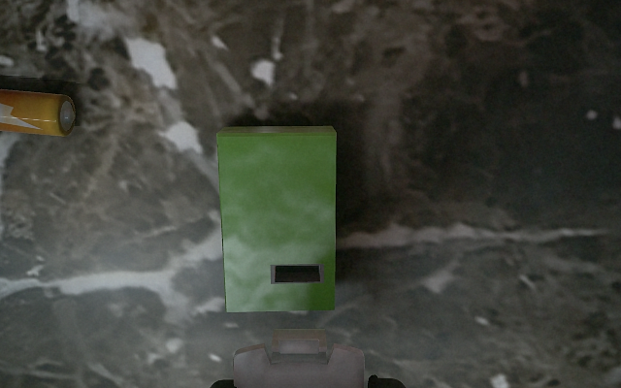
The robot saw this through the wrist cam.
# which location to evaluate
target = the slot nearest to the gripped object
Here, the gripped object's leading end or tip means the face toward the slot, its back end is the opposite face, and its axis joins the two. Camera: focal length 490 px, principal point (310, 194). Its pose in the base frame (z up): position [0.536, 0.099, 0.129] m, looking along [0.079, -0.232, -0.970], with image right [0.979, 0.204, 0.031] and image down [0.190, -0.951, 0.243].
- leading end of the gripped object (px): (299, 331)
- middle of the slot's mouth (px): (297, 273)
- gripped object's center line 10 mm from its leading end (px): (299, 358)
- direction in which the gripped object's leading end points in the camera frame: [-0.02, -0.23, 0.97]
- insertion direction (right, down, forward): [-0.03, -0.24, 0.97]
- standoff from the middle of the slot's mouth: 23.0 mm
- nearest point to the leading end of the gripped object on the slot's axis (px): (297, 318)
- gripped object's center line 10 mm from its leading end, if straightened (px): (299, 359)
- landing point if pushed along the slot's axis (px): (298, 284)

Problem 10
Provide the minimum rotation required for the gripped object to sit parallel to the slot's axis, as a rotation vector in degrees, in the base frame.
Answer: [1, 1, 0]

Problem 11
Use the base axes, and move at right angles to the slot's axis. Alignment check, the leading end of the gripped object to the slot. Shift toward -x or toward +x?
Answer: -x

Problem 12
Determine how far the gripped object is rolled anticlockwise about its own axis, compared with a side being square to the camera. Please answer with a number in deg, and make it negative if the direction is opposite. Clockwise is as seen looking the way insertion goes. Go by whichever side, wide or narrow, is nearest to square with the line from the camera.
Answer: 0

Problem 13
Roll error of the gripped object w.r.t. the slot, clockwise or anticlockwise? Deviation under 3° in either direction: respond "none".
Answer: none

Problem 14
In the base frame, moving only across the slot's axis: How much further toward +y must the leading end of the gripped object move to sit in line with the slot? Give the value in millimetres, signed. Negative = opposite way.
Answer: 2.7

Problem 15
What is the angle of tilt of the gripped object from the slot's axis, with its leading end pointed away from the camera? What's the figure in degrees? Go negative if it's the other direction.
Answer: 1

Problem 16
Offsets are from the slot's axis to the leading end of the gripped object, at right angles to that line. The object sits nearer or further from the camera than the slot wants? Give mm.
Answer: Further, 2.8 mm.

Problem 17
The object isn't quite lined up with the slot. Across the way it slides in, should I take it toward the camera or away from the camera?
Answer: toward
